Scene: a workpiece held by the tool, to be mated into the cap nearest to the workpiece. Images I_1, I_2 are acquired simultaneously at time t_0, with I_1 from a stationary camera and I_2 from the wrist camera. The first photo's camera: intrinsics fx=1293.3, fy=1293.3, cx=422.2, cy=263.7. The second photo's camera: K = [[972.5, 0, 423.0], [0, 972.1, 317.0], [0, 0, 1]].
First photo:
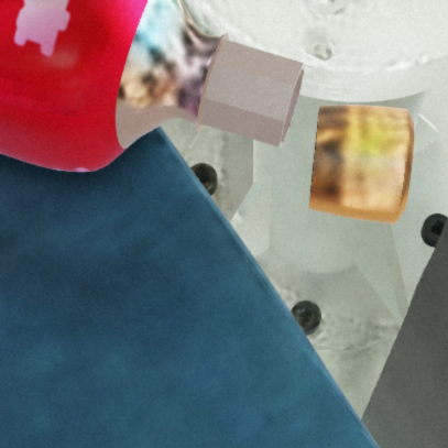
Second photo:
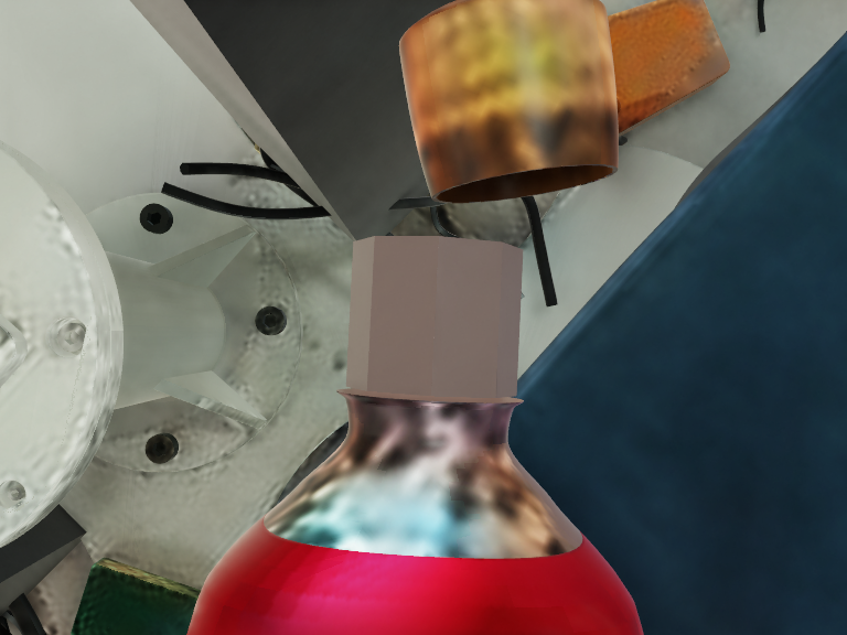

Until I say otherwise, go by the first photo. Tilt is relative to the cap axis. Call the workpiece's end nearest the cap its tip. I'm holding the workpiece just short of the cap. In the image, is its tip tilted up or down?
Down

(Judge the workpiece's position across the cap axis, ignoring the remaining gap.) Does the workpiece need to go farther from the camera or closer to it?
Closer to the camera, by 5.0 mm.

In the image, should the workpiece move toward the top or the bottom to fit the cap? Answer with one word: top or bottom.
bottom

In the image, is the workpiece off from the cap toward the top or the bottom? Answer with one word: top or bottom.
top

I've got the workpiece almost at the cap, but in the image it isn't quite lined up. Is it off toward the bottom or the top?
top

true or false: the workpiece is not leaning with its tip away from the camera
true

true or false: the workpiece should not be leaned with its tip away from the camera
false

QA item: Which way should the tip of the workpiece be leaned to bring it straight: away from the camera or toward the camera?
The tip should be leaned 4° away from the camera.
